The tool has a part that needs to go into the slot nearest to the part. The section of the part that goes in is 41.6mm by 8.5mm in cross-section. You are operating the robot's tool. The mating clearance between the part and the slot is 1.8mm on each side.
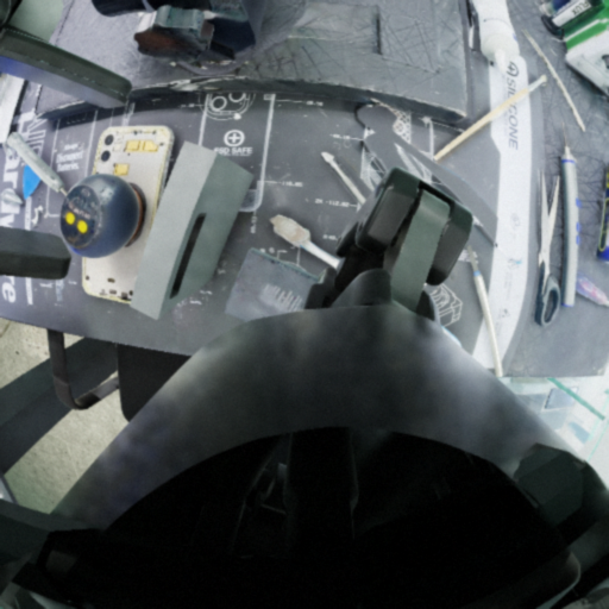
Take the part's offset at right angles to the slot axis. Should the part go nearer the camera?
Yes
